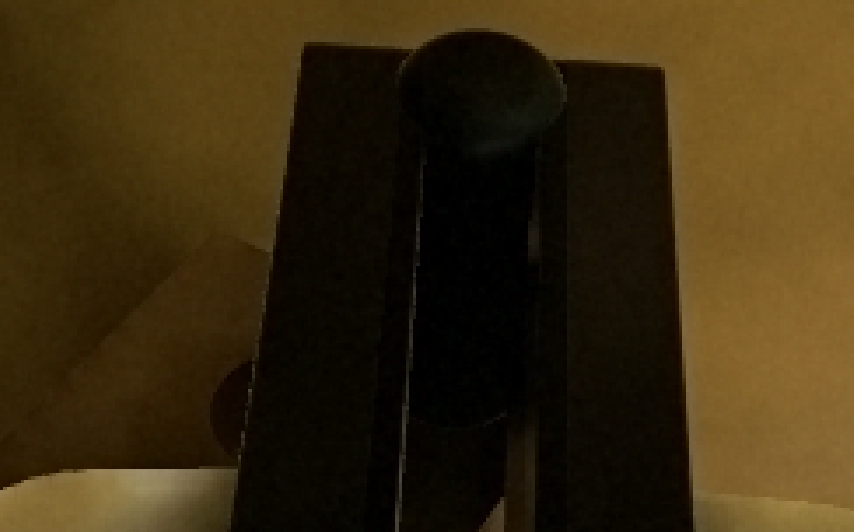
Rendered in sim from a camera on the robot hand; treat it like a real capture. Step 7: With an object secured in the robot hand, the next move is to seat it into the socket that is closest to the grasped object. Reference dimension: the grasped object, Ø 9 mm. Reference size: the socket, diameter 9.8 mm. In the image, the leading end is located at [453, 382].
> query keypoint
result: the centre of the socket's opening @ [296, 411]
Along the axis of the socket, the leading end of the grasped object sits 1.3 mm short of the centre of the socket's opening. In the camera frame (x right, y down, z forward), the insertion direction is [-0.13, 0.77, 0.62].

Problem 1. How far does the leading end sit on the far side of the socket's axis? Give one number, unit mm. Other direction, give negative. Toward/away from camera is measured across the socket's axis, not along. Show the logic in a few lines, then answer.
Leading end at [453, 382], socket at [296, 411]
Gap along the axis ≈ 1.3 mm
Pushed straight in, it lands at [451, 397]
Its miss has a component of 20.1 px further from the camera
Scale that way ≈ 12.99 px/mm
Offset = 20.1 / 12.99 = 1.5 mm
So: +1.5

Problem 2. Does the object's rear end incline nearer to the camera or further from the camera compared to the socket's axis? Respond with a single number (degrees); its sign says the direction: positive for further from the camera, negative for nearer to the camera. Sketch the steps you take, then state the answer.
If it were straight, the object would be seen about 42° from end-on
It's seen about 40° from end-on
Its rear end leans 42 - 40 = 2° nearer to the camera, so its leading end points further from the camera
So: -2

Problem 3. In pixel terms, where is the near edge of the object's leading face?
[451, 443]

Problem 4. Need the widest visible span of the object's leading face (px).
151 px

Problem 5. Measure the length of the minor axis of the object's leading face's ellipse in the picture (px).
117 px

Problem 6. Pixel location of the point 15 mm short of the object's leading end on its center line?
[471, 203]

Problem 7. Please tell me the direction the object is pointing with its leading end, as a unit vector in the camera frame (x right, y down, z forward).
[-0.13, 0.75, 0.65]
